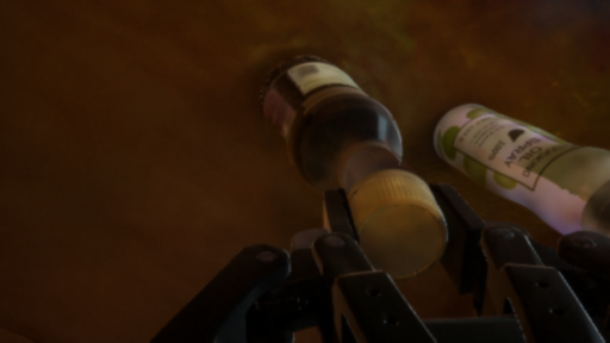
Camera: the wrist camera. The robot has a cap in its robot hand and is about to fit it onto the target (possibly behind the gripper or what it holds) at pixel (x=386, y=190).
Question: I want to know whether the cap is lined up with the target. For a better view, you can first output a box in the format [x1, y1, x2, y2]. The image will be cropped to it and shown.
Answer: [310, 120, 480, 290]
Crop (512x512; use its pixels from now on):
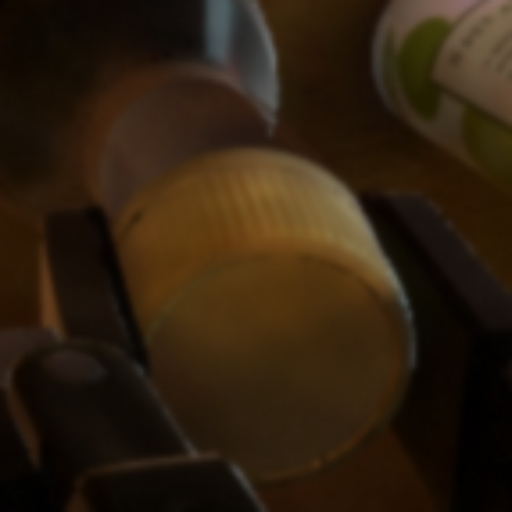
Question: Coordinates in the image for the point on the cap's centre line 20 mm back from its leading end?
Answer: [268, 373]
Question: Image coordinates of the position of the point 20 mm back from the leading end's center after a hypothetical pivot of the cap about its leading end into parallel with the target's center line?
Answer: [298, 351]
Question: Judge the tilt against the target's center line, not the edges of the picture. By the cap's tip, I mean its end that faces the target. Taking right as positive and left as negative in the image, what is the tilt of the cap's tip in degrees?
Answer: 9°
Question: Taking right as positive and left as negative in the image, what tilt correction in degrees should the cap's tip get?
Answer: -9°
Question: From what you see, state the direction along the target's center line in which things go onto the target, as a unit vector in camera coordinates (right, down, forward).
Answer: [-0.17, -0.32, 0.93]
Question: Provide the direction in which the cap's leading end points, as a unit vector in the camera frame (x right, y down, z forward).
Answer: [-0.02, -0.44, 0.90]
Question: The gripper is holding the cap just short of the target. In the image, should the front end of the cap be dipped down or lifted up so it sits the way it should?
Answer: down
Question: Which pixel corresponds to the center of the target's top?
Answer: [231, 213]
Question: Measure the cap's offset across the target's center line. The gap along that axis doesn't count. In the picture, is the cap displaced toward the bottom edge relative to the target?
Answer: Yes
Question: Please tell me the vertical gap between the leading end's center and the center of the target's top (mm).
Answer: 14.4 mm
